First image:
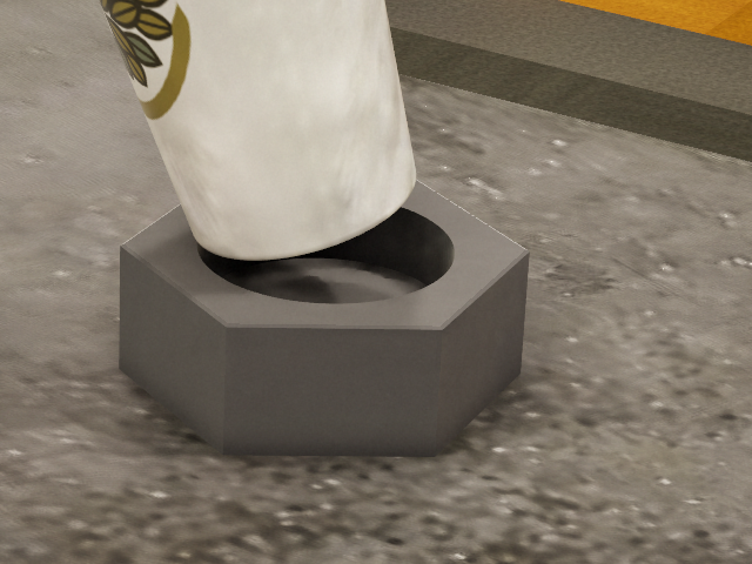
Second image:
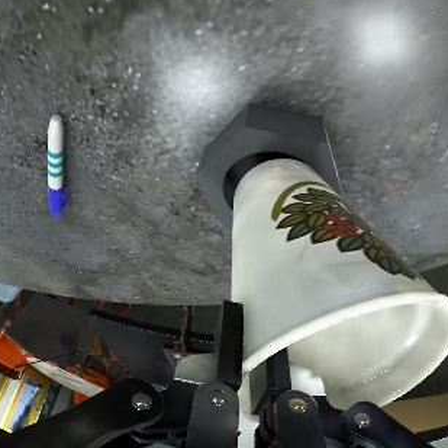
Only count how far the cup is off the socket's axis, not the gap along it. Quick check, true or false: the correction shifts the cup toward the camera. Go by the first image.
True
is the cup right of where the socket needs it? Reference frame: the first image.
no
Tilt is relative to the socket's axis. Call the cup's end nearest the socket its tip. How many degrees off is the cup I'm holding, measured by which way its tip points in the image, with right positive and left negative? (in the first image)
17°
